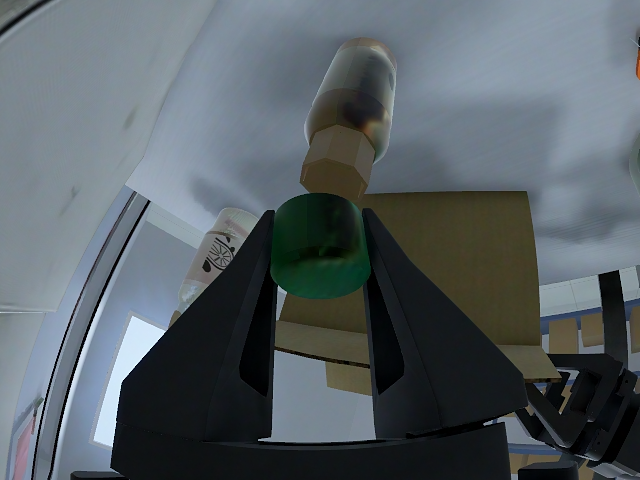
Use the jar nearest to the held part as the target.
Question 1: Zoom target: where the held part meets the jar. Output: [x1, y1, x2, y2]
[240, 120, 460, 340]
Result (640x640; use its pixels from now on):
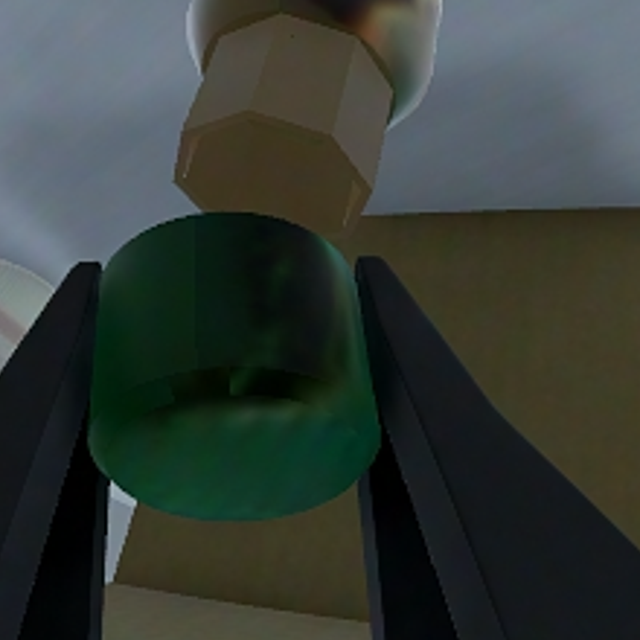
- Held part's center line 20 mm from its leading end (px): (231, 443)
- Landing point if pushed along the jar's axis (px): (258, 203)
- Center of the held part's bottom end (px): (228, 302)

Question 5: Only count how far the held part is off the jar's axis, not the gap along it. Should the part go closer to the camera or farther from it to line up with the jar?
Closer

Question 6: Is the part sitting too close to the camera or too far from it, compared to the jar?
Too far

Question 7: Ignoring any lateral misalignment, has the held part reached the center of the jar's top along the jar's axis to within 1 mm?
No
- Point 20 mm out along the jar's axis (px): (230, 316)

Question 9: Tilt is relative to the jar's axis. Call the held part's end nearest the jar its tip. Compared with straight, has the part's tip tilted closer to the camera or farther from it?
Farther from the camera.

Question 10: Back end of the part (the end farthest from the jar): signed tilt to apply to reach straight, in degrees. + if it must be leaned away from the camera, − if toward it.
11°
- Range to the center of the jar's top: 11.3 cm
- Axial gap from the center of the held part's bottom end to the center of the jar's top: 15.9 mm
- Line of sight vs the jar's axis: 52°
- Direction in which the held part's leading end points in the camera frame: [-0.02, -0.80, 0.60]

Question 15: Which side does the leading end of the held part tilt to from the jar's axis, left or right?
Left
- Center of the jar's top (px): (269, 186)
